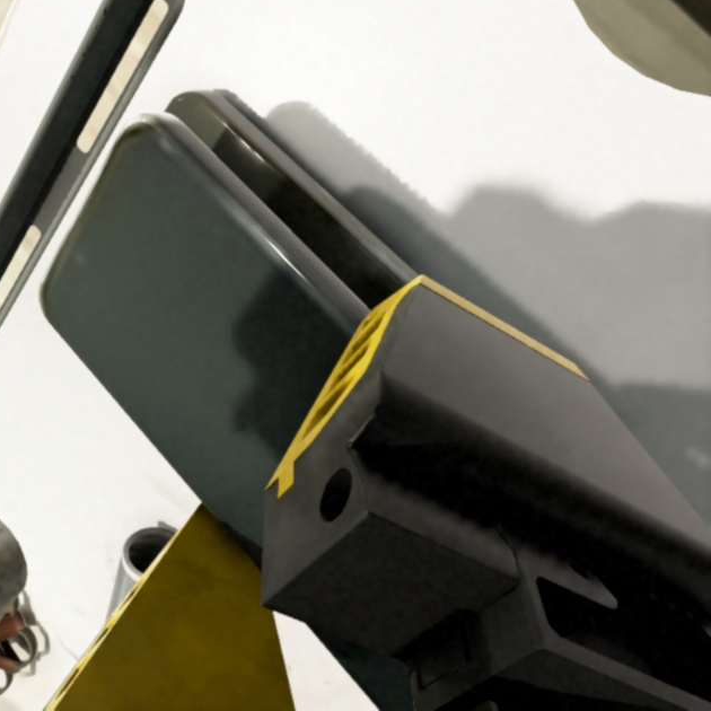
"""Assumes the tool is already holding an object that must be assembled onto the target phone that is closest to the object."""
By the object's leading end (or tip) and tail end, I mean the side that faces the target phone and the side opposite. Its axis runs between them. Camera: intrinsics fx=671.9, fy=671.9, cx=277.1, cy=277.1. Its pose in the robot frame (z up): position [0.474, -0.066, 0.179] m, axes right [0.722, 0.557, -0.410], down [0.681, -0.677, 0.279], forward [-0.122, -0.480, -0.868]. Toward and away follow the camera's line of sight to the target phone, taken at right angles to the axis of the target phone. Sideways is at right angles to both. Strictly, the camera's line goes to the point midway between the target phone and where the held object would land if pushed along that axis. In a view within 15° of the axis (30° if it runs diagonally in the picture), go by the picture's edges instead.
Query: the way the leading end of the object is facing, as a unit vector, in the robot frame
[0.10, 0.02, -0.99]
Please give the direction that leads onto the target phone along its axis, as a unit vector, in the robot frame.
[0.00, 0.00, -1.00]
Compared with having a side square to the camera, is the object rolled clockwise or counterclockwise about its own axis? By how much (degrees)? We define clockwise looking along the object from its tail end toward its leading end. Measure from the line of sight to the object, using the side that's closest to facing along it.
Counterclockwise, 5°
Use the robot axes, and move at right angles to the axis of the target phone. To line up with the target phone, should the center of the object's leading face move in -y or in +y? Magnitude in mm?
-y, 8 mm
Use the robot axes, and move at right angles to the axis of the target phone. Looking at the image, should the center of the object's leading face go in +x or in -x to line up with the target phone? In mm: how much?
-x, 5 mm
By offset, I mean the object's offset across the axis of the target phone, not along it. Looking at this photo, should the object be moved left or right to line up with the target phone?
It should be moved left.
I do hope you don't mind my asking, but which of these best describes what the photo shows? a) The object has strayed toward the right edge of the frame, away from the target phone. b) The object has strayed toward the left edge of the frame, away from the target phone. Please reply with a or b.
a
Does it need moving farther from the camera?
Yes.
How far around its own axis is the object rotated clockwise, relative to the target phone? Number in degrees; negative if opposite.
0
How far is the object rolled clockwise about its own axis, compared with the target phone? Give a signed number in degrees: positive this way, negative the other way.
0
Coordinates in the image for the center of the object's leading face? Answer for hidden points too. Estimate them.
[294, 412]
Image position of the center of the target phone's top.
[310, 366]
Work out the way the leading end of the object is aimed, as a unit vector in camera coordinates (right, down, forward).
[0.49, -0.23, 0.84]
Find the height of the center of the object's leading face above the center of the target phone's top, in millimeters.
32 mm
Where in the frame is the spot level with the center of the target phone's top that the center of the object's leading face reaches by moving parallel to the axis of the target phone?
[338, 361]
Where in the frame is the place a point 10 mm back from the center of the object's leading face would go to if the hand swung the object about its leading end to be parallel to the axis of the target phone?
[277, 432]
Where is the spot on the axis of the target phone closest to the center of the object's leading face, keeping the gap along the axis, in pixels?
[262, 417]
